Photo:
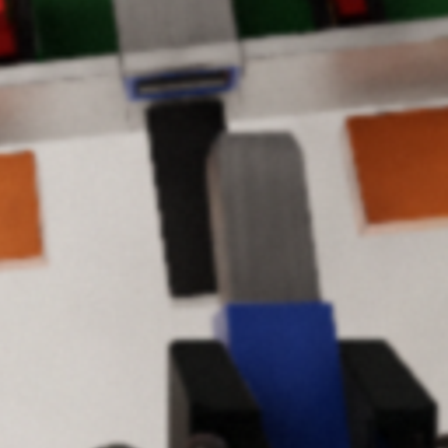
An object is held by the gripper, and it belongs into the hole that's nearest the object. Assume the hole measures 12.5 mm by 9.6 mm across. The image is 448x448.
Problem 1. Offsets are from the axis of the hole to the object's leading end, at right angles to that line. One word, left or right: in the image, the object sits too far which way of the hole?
right
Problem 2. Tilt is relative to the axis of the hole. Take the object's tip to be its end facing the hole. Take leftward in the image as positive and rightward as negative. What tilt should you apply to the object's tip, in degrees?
3.0°
